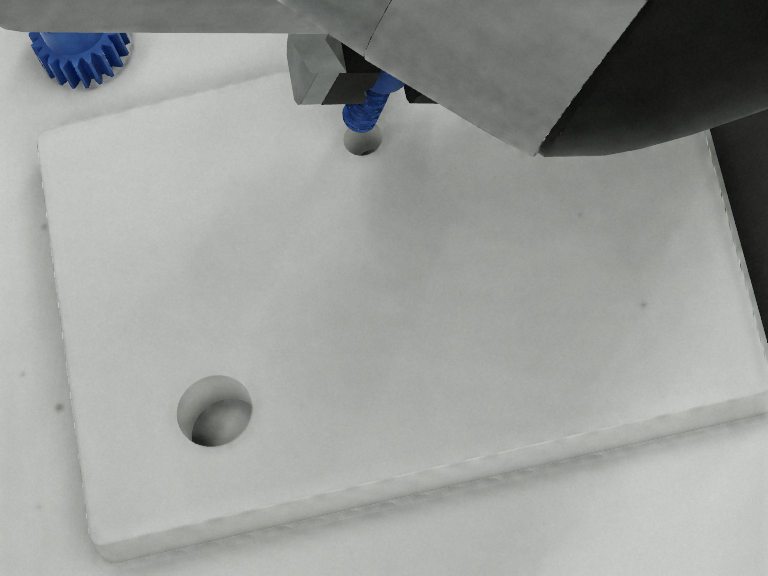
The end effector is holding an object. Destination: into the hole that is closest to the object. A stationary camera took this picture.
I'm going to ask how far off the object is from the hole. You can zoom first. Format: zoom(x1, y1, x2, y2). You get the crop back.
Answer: zoom(330, 60, 430, 160)
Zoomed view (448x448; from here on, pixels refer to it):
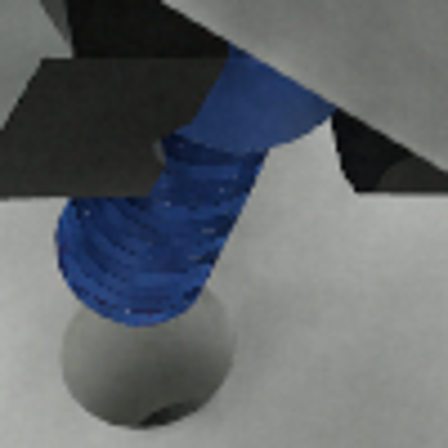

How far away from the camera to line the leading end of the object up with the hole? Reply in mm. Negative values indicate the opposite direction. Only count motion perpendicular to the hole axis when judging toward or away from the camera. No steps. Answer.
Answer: -1.5

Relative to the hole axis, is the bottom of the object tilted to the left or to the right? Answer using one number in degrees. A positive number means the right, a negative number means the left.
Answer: -23

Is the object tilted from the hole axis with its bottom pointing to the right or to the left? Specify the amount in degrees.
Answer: Left, 23°

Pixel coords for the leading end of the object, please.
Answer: (129, 256)

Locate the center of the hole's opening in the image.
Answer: (146, 348)

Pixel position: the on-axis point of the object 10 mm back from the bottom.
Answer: (174, 154)

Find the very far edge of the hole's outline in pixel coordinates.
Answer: (120, 277)

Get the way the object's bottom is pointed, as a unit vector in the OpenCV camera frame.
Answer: [-0.23, 0.45, 0.86]

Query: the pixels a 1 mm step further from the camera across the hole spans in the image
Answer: 17.0

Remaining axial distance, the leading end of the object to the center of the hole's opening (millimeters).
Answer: 6.7 mm

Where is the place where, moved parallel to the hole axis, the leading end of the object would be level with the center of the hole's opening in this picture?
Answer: (153, 319)
